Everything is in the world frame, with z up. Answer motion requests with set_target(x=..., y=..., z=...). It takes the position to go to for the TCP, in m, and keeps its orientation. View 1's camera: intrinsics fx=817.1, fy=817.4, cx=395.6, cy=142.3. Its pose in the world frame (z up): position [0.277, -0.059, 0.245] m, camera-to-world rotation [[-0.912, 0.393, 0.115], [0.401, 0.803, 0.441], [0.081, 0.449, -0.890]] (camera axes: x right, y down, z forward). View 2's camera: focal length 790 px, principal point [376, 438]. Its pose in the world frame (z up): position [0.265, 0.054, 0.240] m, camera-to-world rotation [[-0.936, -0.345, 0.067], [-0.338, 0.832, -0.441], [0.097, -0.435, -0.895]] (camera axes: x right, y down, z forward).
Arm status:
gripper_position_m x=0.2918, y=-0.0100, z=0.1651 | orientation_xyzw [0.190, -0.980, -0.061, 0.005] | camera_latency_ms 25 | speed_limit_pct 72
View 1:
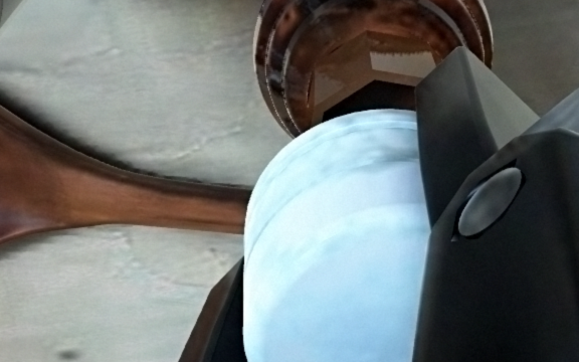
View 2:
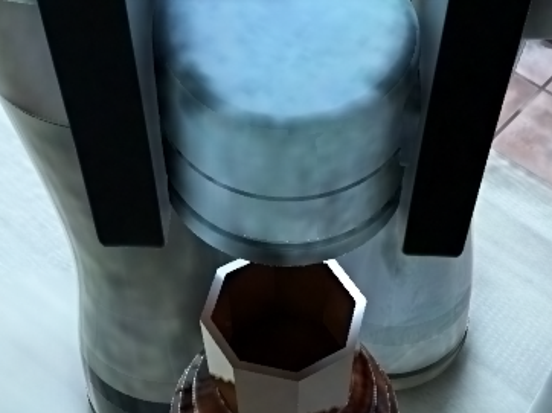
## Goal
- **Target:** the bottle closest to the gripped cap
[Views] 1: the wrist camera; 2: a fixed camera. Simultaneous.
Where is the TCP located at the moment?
x=0.2918, y=-0.0100, z=0.1651

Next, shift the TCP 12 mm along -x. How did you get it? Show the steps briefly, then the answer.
Now at x=0.2918, y=-0.0100, z=0.1651
Move by x=-0.0120, y=0.0000, z=0.0000
x: 0.2918 - 0.0120 = 0.2798
y: -0.0100 + 0.0000 = -0.0100
z: 0.1651 + 0.0000 = 0.1651
Final answer: set_target(x=0.2798, y=-0.0100, z=0.1651)

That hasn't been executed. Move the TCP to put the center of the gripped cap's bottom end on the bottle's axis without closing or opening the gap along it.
set_target(x=0.2905, y=-0.0061, z=0.1651)
